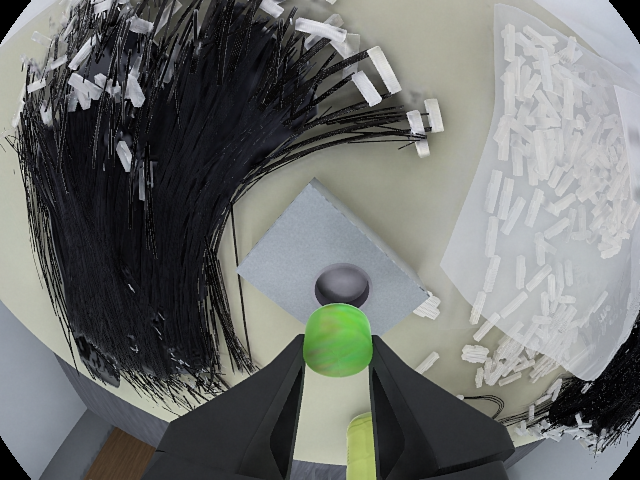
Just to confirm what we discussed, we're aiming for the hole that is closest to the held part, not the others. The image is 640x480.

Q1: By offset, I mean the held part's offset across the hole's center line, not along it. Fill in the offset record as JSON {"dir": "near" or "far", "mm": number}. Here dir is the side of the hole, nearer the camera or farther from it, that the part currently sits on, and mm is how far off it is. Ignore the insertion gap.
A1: {"dir": "far", "mm": 2}
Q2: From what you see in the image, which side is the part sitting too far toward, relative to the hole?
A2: The left
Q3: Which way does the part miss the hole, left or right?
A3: left
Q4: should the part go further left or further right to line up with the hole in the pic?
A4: further right
